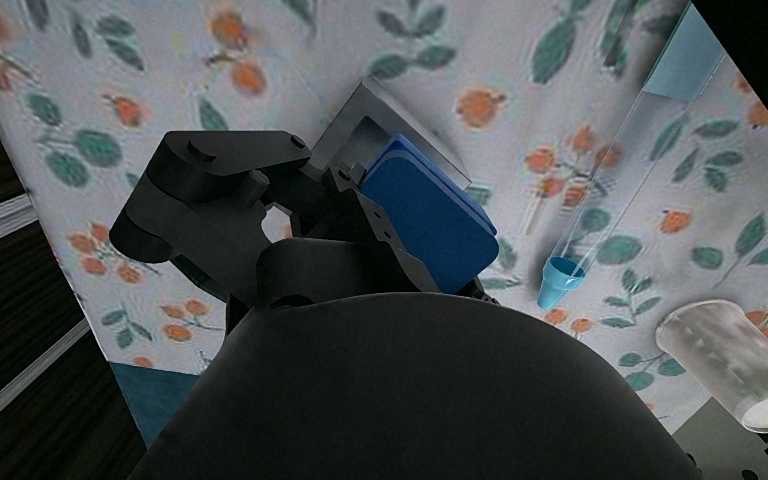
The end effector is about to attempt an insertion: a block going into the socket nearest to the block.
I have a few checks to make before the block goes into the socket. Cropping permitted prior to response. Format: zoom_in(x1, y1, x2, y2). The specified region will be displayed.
zoom_in(200, 0, 550, 350)
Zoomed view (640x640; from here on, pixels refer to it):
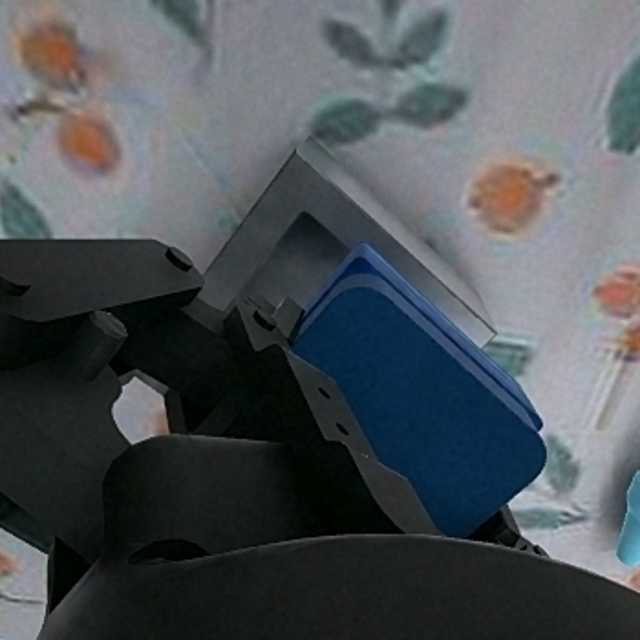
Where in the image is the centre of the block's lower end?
(371, 392)
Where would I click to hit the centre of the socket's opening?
(318, 342)
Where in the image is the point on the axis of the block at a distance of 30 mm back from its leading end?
(370, 432)
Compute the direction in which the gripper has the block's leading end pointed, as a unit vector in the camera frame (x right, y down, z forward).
[0.06, -0.41, 0.91]
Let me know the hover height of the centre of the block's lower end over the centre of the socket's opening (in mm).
39.7 mm
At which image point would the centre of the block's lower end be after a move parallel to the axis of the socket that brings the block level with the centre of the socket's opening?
(372, 343)
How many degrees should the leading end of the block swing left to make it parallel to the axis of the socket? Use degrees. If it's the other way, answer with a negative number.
1
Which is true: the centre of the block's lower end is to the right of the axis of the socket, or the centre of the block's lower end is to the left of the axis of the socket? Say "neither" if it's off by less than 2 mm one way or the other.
right
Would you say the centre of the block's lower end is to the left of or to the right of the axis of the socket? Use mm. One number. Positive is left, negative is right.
-19.3
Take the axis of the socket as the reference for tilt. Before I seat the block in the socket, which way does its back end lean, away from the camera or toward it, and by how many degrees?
Toward the camera, by 6 degrees.
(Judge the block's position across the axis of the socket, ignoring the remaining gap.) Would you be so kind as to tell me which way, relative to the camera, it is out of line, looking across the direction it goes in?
Toward the camera
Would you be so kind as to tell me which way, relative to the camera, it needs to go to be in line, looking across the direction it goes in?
Away from the camera
